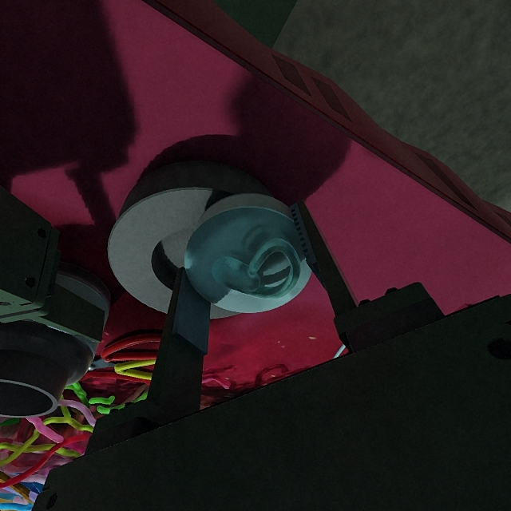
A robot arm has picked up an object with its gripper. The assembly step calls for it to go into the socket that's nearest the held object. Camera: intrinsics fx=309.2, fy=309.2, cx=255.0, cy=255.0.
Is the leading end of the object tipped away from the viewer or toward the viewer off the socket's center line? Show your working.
If it were straight, the object would be seen about 40° from end-on
It's seen about 32° from end-on
Its back end leans 40 - 32 = 8° toward the viewer, so its leading end points away from the viewer
So: away
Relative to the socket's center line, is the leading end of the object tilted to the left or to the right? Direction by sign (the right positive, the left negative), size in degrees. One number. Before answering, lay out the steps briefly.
Leading end at [249, 244]
30 mm back along its center line: [249, 275]
If it were straight, that would be at [252, 281]
The difference has a component of 3.7 px to the left
At about 1.97 px/mm, that's 3.7 / 1.97 = 1.9 mm
Its back end leans asin(1.9 / 30) = 4° that way, so its leading end points to the right
So: 4
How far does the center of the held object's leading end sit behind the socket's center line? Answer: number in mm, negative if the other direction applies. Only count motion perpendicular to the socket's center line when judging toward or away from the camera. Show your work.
Leading end at [249, 244], socket at [202, 266]
Gap along the axis ≈ 14.7 mm
Pushed straight in, it lands at [247, 228]
Its miss has a component of 38.1 px toward the viewer
Scale that way ≈ 1.17 px/mm
Offset = 38.1 / 1.17 = 32.6 mm
So: -32.6
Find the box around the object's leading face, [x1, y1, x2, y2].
[193, 192, 304, 286]
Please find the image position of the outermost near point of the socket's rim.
[199, 226]
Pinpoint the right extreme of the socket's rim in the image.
[250, 266]
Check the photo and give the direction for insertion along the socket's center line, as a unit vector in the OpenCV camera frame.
[-0.07, -0.67, 0.74]
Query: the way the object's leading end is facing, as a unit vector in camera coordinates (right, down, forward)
[-0.02, -0.56, 0.83]
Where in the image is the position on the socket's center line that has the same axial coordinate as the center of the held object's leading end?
[200, 282]
